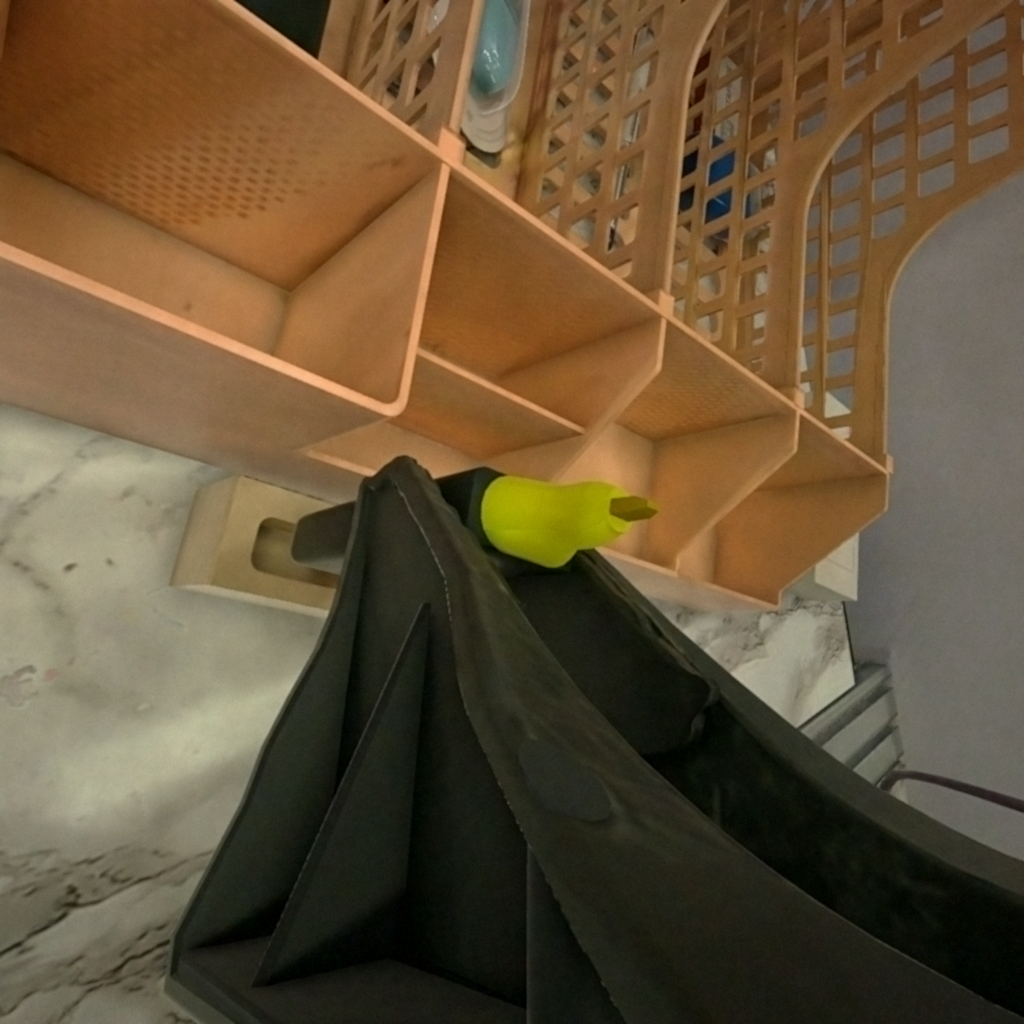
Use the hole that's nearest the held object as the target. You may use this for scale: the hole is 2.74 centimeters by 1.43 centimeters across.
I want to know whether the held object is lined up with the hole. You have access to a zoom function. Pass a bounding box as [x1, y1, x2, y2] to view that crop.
[170, 250, 610, 690]
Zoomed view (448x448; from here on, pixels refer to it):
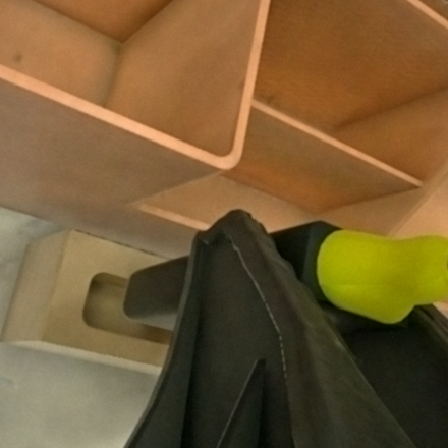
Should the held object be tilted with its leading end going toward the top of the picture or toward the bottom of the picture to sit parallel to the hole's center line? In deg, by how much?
1 degree up
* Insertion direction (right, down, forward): [-0.65, 0.09, 0.75]
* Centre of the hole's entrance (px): (137, 309)
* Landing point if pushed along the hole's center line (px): (147, 307)
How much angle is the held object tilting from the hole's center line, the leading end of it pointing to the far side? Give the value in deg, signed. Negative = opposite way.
0
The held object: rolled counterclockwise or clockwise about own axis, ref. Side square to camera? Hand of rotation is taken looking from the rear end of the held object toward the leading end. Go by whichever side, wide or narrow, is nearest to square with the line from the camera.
Clockwise
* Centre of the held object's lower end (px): (168, 305)
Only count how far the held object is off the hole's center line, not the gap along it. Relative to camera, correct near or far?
Near
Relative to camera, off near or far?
Far
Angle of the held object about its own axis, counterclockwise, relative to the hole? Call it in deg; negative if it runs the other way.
0
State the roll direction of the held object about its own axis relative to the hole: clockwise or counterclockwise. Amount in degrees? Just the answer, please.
0 degrees
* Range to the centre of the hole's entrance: 18.8 cm
